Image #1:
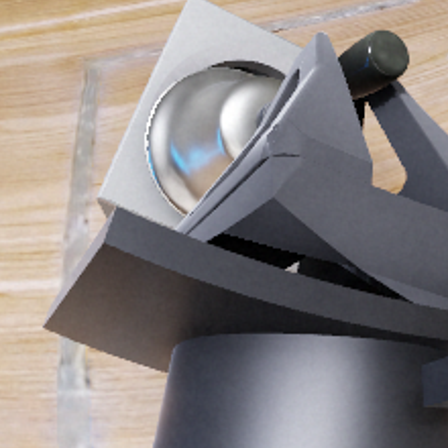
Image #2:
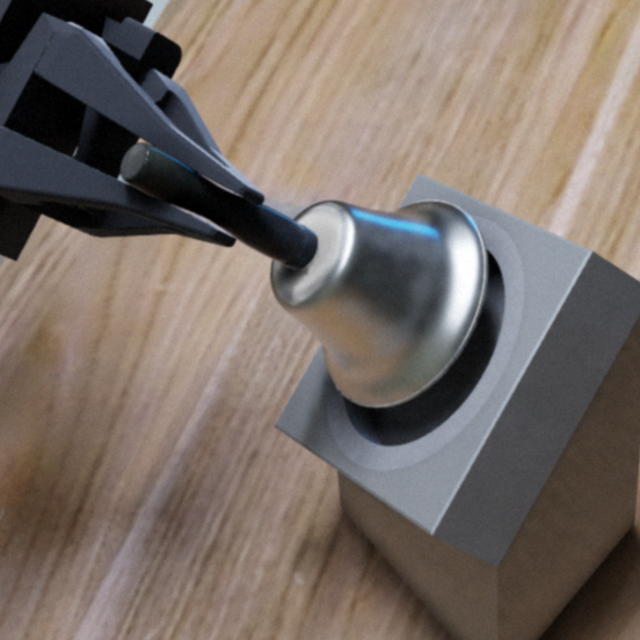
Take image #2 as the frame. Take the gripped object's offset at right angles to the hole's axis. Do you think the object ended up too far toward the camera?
No
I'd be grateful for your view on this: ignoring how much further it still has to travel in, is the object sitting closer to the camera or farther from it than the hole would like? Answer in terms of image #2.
farther
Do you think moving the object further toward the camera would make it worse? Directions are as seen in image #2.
No
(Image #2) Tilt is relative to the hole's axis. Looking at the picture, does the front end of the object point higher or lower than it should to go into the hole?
higher
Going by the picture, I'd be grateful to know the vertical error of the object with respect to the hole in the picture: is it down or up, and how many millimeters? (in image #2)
Up, 8 mm
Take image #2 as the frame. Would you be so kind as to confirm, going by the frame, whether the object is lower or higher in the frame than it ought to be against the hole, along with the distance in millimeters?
Higher, 8 mm
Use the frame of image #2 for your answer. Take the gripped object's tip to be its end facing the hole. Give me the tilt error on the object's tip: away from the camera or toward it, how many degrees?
Away from the camera, 5°
